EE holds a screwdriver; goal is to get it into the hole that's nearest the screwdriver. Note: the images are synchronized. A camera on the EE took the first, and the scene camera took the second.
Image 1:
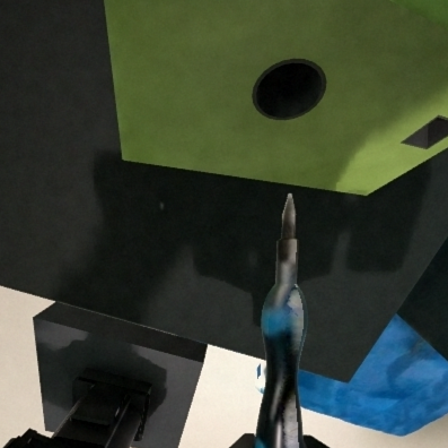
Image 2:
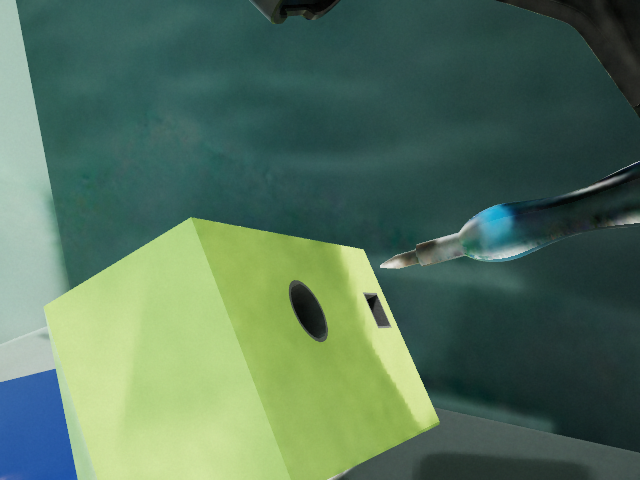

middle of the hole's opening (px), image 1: (288, 93)
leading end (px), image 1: (290, 193)
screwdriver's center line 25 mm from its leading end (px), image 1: (285, 290)
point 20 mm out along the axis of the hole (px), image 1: (291, 176)
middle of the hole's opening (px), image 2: (308, 310)
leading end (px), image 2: (380, 266)
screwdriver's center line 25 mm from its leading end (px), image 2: (469, 242)
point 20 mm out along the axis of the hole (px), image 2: (368, 280)
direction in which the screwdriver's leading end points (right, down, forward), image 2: [-0.89, 0.26, 0.38]
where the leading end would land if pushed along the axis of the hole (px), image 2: (304, 305)
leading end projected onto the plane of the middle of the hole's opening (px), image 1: (286, 87)
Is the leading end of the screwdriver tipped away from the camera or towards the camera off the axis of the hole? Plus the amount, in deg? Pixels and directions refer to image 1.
10 degrees towards
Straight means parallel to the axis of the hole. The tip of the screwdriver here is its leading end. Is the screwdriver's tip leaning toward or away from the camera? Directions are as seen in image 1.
It's leaning toward the camera.
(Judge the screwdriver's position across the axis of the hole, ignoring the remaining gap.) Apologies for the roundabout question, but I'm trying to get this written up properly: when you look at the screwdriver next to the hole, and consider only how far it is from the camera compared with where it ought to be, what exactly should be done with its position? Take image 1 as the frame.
Move it farther from the camera
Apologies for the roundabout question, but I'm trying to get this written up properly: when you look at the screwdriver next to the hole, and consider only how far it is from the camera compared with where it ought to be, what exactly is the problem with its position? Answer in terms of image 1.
It's too close to the camera
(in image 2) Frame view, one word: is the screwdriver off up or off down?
up
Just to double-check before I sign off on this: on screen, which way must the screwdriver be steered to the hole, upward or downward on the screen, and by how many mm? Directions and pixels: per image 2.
Downward, 2 mm
